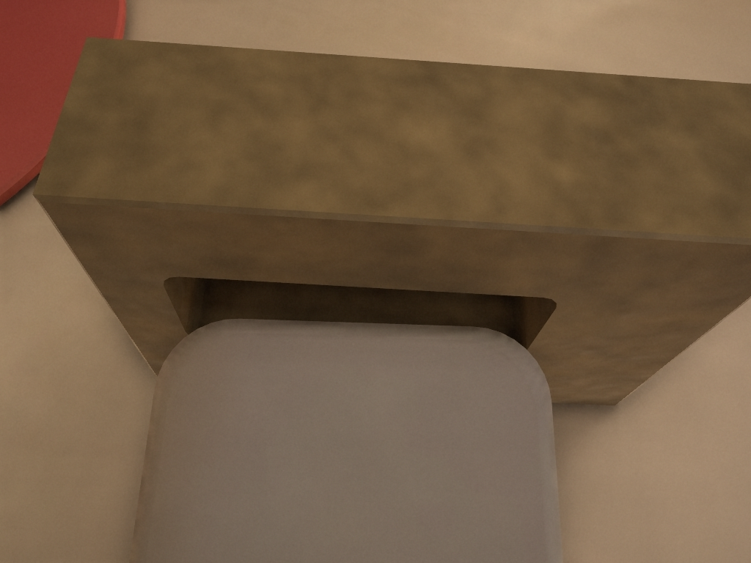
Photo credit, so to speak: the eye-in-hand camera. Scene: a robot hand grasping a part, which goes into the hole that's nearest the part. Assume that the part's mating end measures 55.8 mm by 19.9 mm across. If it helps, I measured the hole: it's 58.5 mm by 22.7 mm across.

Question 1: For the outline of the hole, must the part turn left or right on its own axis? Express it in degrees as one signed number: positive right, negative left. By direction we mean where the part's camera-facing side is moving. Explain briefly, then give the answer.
Across its leading end, its midline runs from (212, 331) to (499, 341)
Matched to the hole, that would run from (212, 330) to (499, 342)
So it's rolled about 1° left
Answer: 1
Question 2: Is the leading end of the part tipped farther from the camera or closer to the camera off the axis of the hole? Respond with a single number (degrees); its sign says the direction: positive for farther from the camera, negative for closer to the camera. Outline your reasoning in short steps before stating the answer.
Leading end at (357, 336)
20 mm back along its center line: (352, 468)
If it were straight, that would be at (350, 465)
The difference has a component of 4.1 px farther from the camera
At about 1.56 px/mm, that's 4.1 / 1.56 = 2.6 mm
Its tail end leans asin(2.6 / 20) = 7° that way, so its leading end points closer to the camera
Answer: -7
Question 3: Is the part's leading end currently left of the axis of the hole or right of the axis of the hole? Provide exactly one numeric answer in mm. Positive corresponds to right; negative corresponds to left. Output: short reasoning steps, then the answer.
Leading end at (357, 336), hole at (359, 320)
Gap along the axis ≈ 3.1 mm
Pushed straight in, it lands at (358, 318)
Its miss has a component of 2.0 px left
Scale that way ≈ 6.27 px/mm
Offset = 2.0 / 6.27 = 0.3 mm
Answer: -0.3
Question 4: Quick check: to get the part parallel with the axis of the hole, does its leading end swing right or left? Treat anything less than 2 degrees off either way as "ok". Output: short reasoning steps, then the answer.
Leading end at (357, 336)
20 mm back along its center line: (352, 468)
If it were straight, that would be at (350, 465)
The difference has a component of 1.6 px right
At about 6.94 px/mm, that's 1.6 / 6.94 = 0.2 mm
Its tail end leans asin(0.2 / 20) = 1° that way, so its leading end points left
Answer: ok
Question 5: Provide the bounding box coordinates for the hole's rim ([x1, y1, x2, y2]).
[158, 275, 562, 356]
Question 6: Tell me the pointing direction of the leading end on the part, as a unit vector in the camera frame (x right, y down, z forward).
[0.03, -0.93, 0.36]
